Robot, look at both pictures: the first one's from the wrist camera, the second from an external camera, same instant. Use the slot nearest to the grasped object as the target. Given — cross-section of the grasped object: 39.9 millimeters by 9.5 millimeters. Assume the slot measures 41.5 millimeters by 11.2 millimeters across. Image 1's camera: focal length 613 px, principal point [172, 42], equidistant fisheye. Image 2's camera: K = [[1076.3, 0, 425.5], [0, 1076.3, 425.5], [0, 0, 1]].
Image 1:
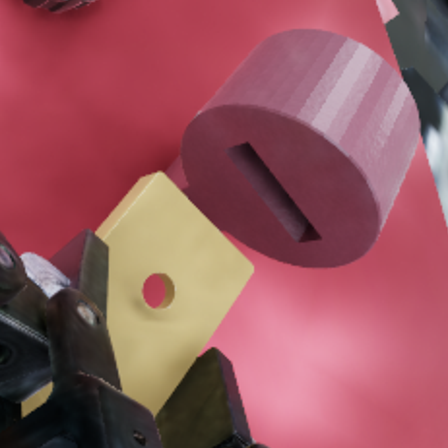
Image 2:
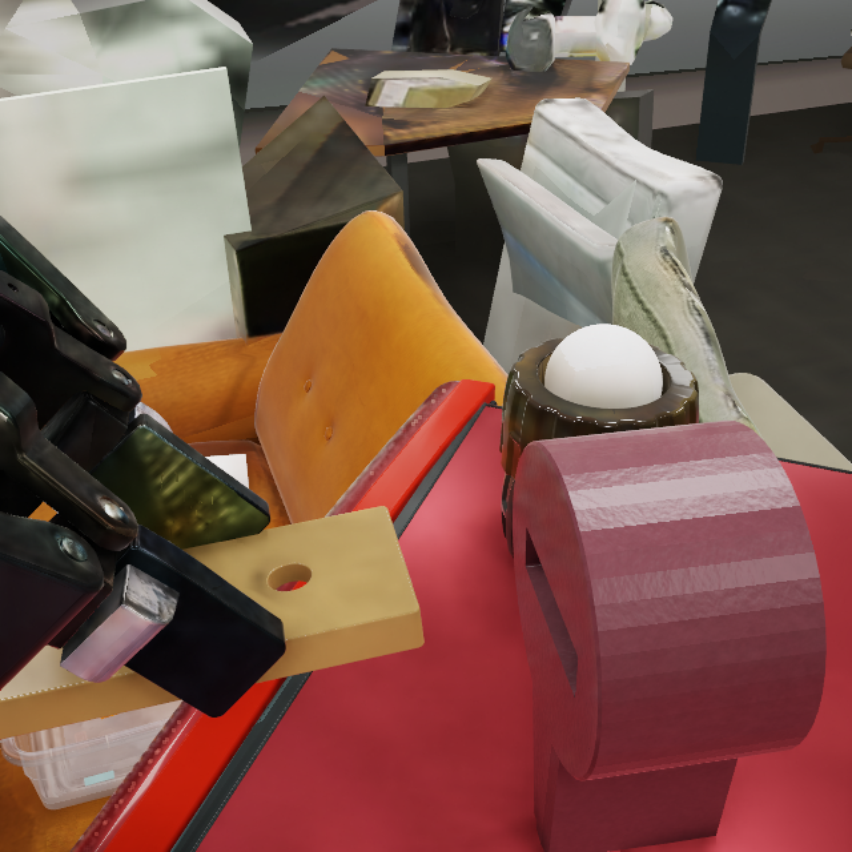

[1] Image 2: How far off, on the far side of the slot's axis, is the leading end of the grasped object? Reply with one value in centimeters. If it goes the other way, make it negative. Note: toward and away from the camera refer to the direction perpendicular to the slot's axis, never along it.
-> 1.09
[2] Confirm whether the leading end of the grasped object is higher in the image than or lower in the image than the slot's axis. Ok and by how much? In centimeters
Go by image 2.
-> higher, 1.12 cm
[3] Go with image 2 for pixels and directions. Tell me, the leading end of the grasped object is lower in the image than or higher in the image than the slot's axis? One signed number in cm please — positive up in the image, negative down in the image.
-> 1.12
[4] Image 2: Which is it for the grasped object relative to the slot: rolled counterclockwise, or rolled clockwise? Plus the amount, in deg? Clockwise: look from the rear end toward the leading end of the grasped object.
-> counterclockwise, 3.0 deg
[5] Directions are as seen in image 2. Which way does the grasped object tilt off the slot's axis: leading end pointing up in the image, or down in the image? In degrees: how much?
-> up, 4.9 deg
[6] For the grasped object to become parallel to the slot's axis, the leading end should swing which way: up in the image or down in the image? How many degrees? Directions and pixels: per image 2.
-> down, 4.9 deg
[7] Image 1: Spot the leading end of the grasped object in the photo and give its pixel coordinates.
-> [200, 222]
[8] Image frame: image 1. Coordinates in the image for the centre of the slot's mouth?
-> [274, 195]
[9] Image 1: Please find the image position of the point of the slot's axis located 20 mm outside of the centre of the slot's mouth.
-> [243, 241]
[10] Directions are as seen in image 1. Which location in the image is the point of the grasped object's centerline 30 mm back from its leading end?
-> [137, 307]
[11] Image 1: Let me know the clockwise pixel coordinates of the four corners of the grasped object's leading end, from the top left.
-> [142, 174], [160, 168], [256, 268], [236, 269]
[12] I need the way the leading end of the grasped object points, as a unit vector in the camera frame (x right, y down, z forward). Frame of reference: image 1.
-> [0.55, -0.58, 0.61]
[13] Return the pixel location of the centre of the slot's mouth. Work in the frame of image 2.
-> [549, 607]
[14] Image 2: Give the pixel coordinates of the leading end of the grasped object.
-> [405, 571]
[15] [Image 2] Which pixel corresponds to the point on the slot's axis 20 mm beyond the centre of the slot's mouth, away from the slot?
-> [454, 619]
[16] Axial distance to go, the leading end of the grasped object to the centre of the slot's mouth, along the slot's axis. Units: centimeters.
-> 2.80 cm
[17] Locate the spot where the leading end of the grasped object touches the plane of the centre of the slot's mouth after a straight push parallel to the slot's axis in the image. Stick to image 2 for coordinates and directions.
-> [531, 555]
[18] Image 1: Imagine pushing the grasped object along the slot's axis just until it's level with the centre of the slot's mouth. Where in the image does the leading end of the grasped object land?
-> [248, 157]
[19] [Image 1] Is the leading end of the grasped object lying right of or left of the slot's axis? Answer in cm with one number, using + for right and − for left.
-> -1.31
